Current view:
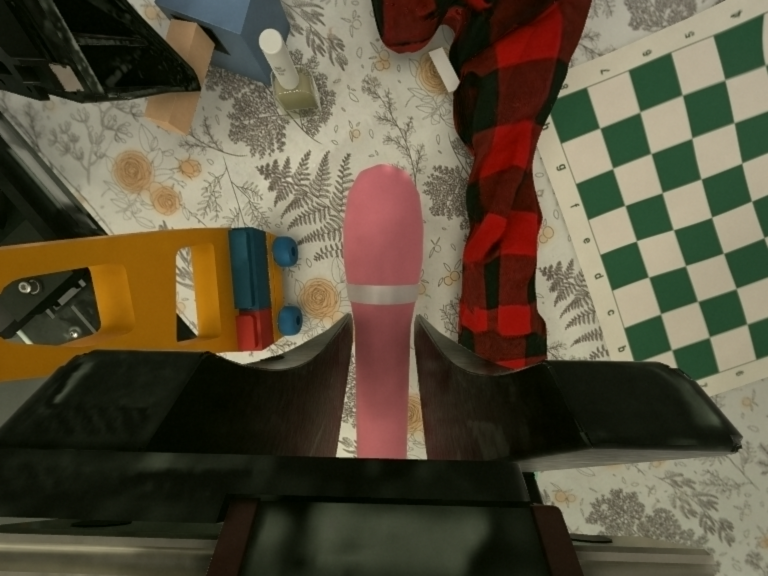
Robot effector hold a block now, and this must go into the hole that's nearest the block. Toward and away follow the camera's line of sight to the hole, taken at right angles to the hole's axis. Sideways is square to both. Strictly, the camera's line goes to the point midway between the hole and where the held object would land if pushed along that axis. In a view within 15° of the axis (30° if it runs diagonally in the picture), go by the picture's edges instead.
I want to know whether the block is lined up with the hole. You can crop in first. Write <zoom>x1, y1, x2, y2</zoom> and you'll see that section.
<zoom>80, 0, 260, 180</zoom>
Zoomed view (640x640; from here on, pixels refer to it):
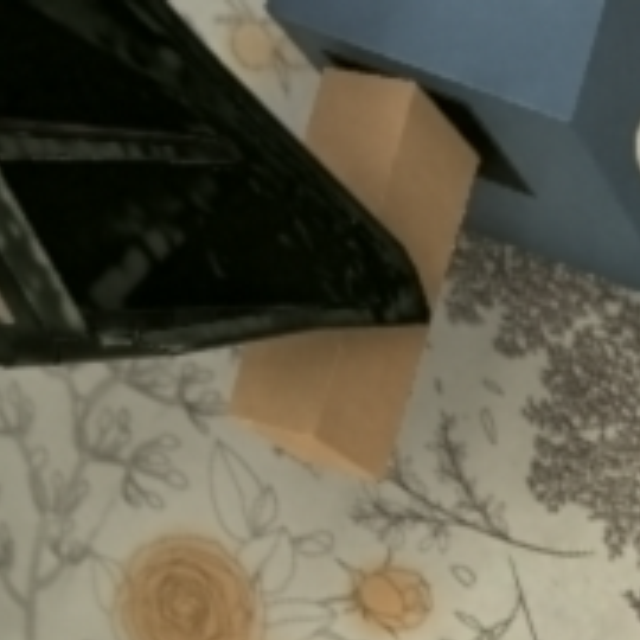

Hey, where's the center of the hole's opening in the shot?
(434, 128)

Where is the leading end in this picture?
(404, 113)

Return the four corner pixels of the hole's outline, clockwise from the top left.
(330, 55), (464, 104), (528, 192), (408, 149)

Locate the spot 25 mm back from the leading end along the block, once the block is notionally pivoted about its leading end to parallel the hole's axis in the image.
(373, 229)

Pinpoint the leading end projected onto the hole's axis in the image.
(432, 137)

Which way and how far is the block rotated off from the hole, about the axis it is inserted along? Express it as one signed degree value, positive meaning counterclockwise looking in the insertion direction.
+11°

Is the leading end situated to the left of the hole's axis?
Yes

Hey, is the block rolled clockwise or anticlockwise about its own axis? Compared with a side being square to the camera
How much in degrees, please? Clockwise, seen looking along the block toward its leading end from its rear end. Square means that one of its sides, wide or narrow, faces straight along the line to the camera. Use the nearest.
32° clockwise

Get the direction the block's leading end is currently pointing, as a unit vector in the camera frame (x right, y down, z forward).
[0.33, -0.94, -0.05]

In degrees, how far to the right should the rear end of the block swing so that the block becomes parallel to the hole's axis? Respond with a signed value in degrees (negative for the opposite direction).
1

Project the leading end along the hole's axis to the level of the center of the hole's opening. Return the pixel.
(407, 103)
